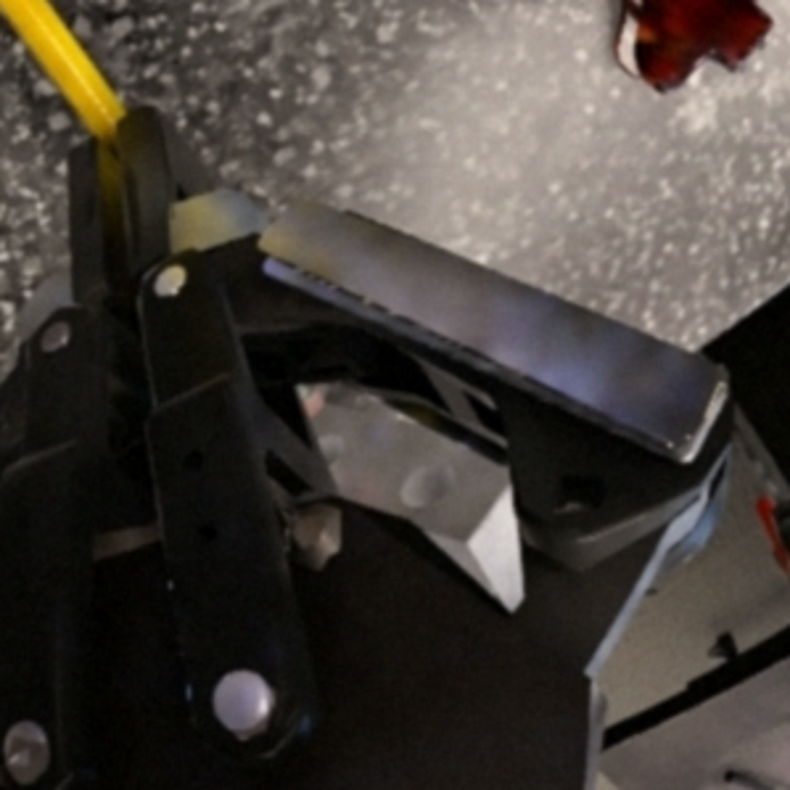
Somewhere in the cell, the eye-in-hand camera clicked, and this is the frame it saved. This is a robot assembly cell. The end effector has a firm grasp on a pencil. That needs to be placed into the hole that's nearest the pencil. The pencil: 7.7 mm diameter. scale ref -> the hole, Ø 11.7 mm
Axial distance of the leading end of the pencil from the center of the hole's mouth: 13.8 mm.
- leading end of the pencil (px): (311, 406)
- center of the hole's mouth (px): (321, 453)
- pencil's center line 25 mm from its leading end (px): (256, 329)
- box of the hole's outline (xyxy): [298, 434, 343, 473]
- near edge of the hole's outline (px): (329, 465)
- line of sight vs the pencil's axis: 50 degrees
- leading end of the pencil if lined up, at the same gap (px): (291, 412)
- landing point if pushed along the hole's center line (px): (340, 448)
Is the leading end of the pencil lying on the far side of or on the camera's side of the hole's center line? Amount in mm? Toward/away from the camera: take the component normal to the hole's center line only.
3.0 mm to the camera's side
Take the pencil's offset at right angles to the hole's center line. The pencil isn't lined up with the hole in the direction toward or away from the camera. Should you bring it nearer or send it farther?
Farther
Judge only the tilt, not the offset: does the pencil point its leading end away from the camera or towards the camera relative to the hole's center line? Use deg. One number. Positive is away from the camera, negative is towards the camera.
9
